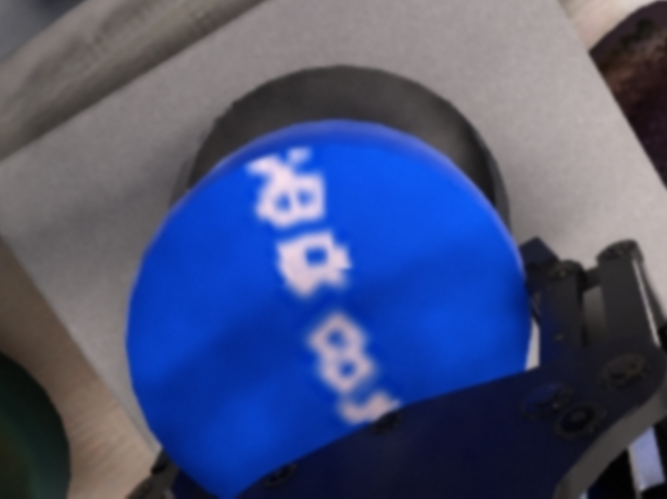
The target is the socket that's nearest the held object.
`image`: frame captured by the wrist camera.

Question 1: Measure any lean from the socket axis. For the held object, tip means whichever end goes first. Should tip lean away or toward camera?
away
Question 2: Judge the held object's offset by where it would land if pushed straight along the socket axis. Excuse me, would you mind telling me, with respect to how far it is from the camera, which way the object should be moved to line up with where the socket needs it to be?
Nearer the camera
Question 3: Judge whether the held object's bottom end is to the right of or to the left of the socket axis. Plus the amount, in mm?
0.5 mm left
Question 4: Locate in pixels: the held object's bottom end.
(336, 289)
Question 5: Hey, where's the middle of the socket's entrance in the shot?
(341, 237)
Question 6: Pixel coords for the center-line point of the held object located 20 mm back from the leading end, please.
(334, 329)
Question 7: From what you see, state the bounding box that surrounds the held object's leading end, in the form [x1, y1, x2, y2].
[158, 120, 506, 451]
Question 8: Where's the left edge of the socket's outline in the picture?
(164, 231)
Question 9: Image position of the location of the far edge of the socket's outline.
(332, 404)
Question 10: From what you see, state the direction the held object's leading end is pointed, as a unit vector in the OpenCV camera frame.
[-0.08, -0.12, 0.99]
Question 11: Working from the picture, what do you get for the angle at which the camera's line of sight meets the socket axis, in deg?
15
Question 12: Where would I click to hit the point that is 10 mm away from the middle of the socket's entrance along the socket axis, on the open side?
(340, 250)
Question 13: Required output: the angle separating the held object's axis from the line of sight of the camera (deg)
21
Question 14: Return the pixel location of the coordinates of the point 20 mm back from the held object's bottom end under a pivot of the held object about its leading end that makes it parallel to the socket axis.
(334, 325)
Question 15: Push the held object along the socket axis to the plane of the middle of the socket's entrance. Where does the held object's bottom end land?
(337, 272)
